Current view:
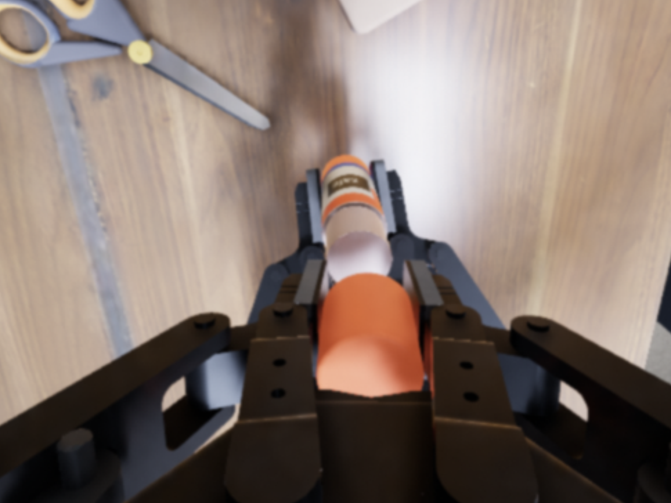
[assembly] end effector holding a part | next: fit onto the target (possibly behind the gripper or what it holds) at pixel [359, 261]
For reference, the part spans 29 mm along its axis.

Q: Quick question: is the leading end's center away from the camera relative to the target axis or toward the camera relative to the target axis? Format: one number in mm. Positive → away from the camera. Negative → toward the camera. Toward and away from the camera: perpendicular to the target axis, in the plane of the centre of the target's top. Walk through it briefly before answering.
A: Leading end at (367, 311), target at (359, 261)
Gap along the axis ≈ 27.8 mm
Pushed straight on, it lands at (359, 266)
Its miss has a component of 5.4 px away from the camera
Scale that way ≈ 2.45 px/mm
Offset = 5.4 / 2.45 = 2.2 mm
So: 2.2
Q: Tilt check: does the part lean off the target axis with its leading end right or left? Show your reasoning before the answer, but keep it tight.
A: Leading end at (367, 311)
20 mm back along its center line: (369, 355)
If it were straight, that would be at (374, 356)
The difference has a component of 5.1 px left
At about 3.81 px/mm, that's 5.1 / 3.81 = 1.3 mm
Its tail end leans asin(1.3 / 20) = 4° that way, so its leading end points right
So: right
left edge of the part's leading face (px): (323, 316)
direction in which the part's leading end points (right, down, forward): [0.03, -0.32, 0.95]
